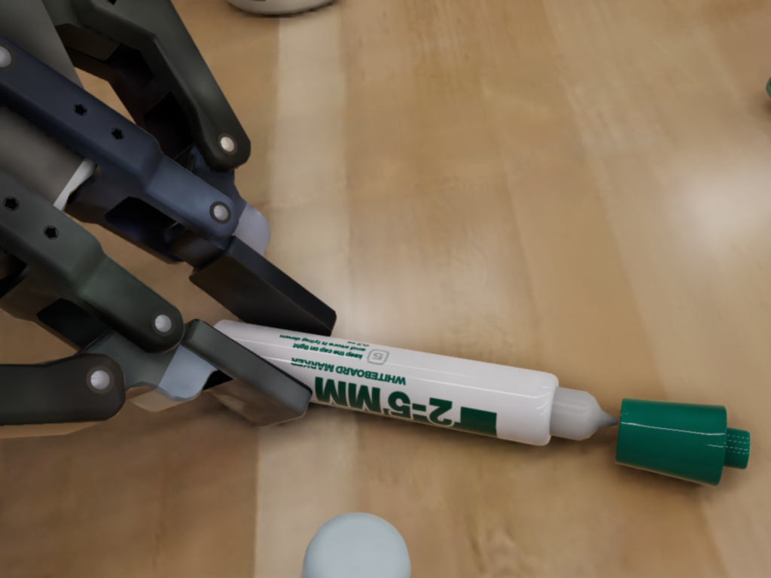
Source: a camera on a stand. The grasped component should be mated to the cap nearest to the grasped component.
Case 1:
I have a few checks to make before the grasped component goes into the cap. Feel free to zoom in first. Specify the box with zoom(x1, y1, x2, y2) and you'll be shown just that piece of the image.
zoom(420, 300, 630, 510)
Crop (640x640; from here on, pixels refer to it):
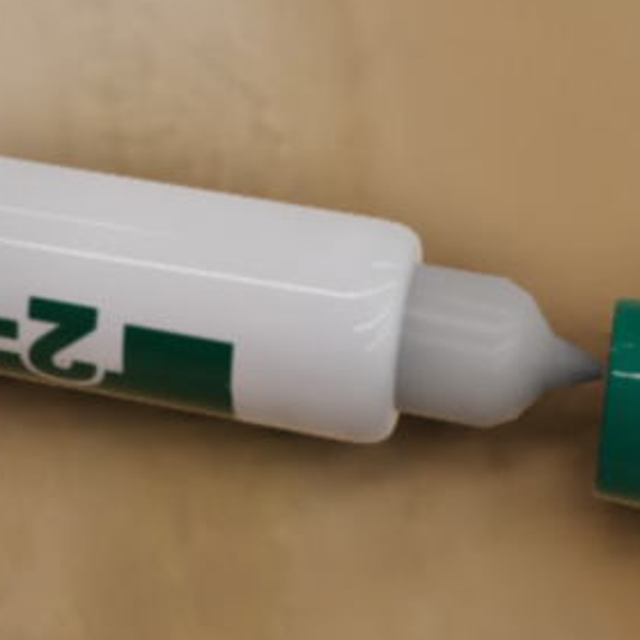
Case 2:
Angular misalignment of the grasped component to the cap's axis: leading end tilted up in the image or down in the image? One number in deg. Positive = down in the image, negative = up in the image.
1.4
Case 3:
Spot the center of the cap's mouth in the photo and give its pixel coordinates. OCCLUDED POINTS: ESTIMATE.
(604, 395)
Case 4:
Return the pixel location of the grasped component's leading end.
(603, 372)
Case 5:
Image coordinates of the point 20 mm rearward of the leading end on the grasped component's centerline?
(342, 325)
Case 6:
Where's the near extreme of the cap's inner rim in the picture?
(604, 396)
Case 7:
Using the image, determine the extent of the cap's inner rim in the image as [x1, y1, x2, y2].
[594, 305, 615, 486]
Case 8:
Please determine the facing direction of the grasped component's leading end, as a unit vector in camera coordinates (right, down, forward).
[0.94, 0.13, -0.31]
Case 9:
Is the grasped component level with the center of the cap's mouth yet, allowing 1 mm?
Yes
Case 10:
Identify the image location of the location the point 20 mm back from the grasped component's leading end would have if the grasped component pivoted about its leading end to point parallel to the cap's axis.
(341, 331)
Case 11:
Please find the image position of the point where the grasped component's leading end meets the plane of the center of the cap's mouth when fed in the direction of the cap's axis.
(607, 372)
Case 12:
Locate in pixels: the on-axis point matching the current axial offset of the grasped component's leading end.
(600, 394)
